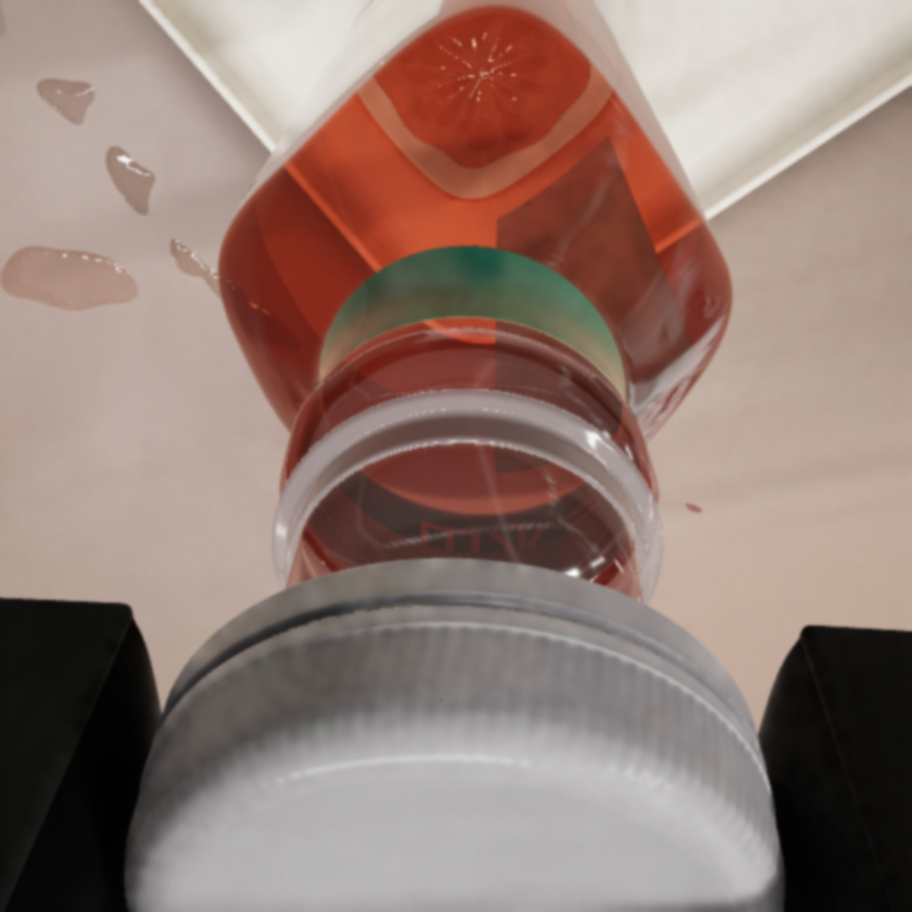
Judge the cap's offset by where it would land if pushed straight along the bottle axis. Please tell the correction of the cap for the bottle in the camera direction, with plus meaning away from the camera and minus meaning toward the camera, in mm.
+12 mm
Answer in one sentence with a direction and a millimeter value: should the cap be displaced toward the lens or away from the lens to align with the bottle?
It should be displaced 12 mm away from the lens.
